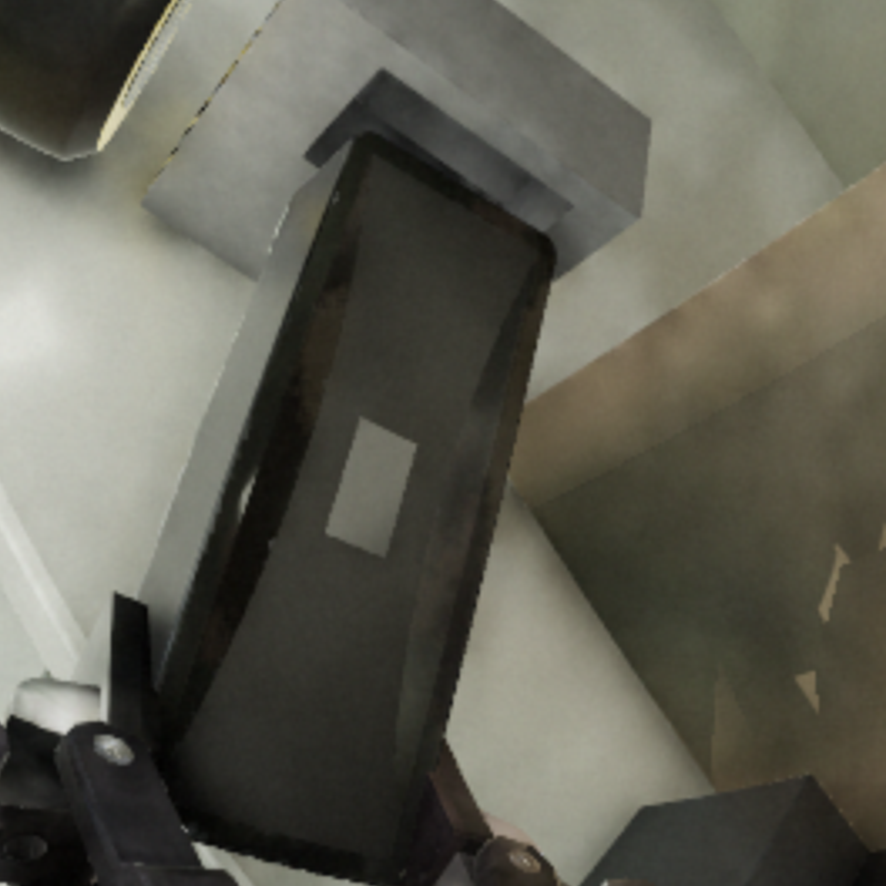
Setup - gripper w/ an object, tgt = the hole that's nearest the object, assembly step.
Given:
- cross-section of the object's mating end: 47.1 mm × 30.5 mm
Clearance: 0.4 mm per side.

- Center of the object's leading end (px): [424, 213]
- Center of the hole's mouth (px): [435, 181]
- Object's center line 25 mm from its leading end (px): [389, 319]
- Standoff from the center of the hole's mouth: 6 mm
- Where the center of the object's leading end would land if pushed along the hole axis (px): [431, 193]

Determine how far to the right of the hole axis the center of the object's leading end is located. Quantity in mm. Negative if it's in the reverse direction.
0

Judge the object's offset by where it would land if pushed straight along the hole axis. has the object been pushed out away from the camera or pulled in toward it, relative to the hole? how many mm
pushed out away from the camera, 4 mm

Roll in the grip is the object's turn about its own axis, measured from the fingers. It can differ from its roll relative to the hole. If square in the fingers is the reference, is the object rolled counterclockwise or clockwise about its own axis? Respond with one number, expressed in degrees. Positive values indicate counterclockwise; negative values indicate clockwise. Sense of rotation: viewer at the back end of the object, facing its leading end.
-1

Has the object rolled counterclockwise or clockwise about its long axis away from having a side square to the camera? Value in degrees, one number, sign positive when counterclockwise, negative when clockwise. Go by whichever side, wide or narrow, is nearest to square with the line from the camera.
-21

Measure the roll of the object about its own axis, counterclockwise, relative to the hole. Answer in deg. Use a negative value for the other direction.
0

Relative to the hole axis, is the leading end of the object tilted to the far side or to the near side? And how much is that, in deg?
12 deg to the near side

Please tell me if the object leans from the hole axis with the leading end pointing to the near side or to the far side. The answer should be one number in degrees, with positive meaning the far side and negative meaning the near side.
-12
